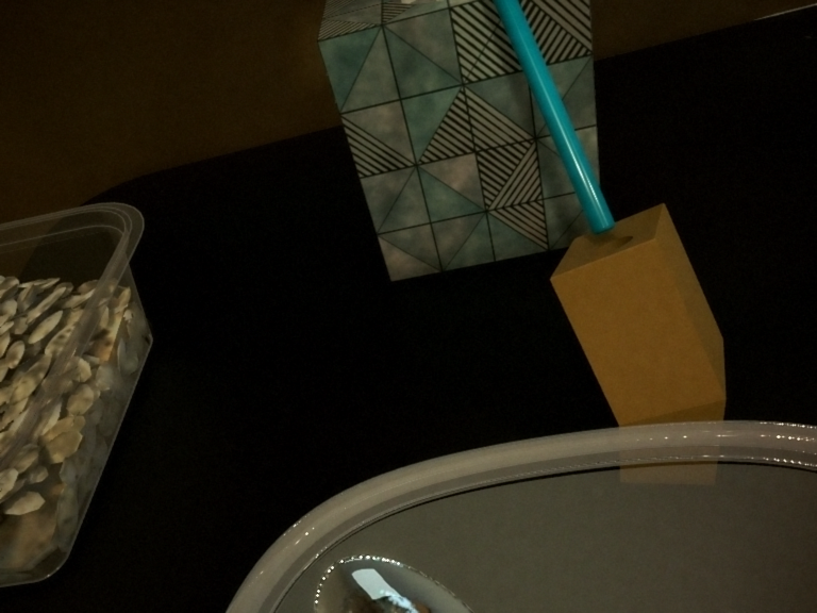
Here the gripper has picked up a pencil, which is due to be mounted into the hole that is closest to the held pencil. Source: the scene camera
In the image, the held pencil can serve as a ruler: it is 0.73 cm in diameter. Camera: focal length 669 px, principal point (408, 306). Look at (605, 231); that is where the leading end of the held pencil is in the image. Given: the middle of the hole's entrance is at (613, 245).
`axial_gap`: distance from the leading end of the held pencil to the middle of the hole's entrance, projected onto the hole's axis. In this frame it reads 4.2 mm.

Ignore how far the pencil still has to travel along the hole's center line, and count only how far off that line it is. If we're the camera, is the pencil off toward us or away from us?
away from us
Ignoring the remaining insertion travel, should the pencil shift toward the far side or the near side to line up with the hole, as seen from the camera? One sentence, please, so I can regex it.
It should shift toward the near side.
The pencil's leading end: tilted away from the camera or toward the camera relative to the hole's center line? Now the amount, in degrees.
18° toward
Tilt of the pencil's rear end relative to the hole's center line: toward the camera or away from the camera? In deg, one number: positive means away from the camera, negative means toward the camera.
+18
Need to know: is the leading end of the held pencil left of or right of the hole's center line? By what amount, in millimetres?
0.6 mm left
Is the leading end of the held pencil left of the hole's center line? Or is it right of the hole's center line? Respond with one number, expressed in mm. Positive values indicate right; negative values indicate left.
-0.6
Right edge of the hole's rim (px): (633, 236)
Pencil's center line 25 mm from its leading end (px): (574, 160)
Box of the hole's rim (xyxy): [594, 235, 633, 254]
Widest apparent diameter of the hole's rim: 42 px
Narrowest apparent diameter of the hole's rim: 9 px
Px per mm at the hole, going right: 3.4
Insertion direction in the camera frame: [0.45, 0.88, 0.17]
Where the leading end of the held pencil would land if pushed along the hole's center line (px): (610, 243)
